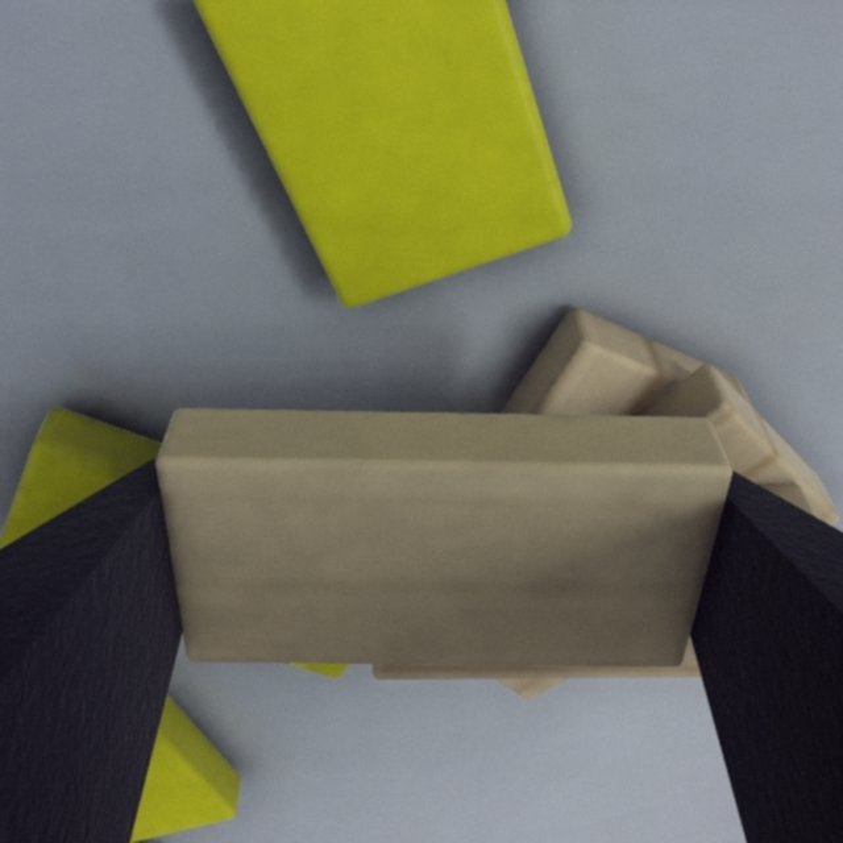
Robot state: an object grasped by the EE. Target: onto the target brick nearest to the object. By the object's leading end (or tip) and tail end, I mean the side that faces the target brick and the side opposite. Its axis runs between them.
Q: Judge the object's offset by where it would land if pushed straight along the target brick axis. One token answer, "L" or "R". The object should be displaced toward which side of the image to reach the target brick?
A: R
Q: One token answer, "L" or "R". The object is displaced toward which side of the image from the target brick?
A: L
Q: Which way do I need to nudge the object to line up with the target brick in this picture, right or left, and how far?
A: Right, 11.3 mm
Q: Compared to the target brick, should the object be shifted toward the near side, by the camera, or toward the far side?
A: Toward the far side, 17.7 mm.
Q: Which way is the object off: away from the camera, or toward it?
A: toward
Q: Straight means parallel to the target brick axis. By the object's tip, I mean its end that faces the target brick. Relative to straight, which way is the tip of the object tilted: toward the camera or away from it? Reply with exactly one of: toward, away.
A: away
